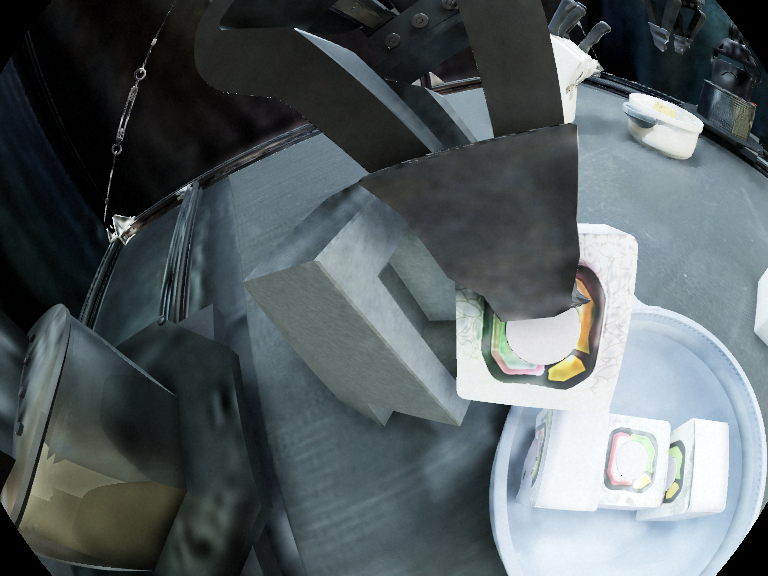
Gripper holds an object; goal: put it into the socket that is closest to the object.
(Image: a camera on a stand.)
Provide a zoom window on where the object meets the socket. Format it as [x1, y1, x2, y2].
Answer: [290, 90, 640, 440]
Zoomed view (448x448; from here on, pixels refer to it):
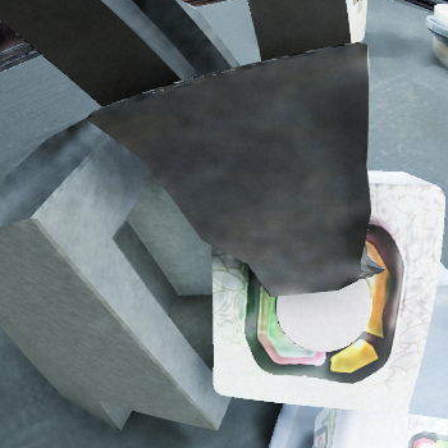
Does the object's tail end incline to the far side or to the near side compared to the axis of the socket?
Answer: Far side
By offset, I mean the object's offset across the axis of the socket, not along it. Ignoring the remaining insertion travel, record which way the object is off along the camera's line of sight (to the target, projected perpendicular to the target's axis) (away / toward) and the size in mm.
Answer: Away, 1 mm
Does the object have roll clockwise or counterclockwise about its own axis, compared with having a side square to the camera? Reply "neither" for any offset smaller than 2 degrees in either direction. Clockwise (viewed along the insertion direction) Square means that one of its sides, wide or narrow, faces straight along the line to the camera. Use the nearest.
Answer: Counterclockwise
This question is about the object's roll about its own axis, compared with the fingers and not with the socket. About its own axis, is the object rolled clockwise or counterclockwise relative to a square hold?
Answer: Clockwise
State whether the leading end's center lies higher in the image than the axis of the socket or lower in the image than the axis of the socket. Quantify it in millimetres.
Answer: 1 mm lower
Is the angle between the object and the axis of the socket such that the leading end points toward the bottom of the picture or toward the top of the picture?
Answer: Up
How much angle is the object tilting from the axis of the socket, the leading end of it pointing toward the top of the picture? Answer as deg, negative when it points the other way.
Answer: 6
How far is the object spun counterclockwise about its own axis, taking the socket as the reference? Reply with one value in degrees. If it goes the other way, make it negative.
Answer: -28
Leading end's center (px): x=227, y=278
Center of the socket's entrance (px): x=196, y=272
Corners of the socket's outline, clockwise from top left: x=171, y=153, x=249, y=292, x=215, y=378, x=110, y=239
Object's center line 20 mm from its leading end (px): x=331, y=283
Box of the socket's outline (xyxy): [110, 153, 249, 378]
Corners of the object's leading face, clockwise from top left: x=207, y=184, x=234, y=172, x=238, y=339, x=212, y=393
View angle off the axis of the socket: 56 degrees
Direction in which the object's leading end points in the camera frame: [-0.88, -0.03, 0.48]
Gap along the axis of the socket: 6 mm
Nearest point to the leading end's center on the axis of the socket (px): x=224, y=270
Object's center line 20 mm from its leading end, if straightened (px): x=327, y=272
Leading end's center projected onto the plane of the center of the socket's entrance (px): x=199, y=279
